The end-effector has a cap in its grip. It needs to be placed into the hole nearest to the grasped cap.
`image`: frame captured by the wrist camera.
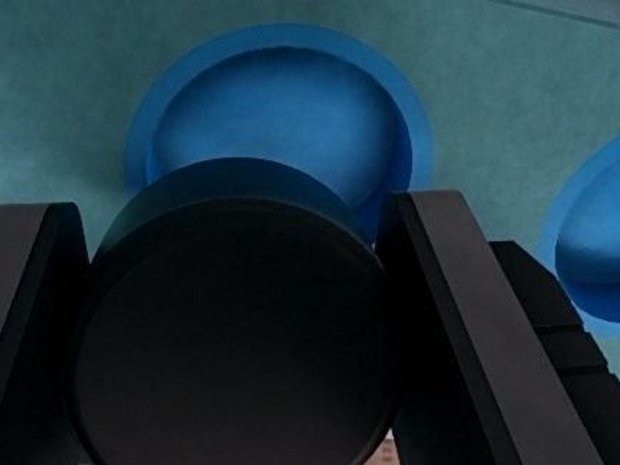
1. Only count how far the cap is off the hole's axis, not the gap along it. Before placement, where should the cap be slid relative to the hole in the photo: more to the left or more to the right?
It should be slid more to the right.
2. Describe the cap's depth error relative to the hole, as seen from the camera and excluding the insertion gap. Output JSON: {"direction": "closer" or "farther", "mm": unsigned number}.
{"direction": "farther", "mm": 6}
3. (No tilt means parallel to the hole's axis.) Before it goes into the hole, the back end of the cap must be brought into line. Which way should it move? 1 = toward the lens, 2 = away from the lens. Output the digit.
2
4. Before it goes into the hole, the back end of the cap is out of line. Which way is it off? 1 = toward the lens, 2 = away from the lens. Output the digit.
1
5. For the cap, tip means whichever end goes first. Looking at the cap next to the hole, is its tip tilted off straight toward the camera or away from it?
Its tip is tilted off away from the camera.
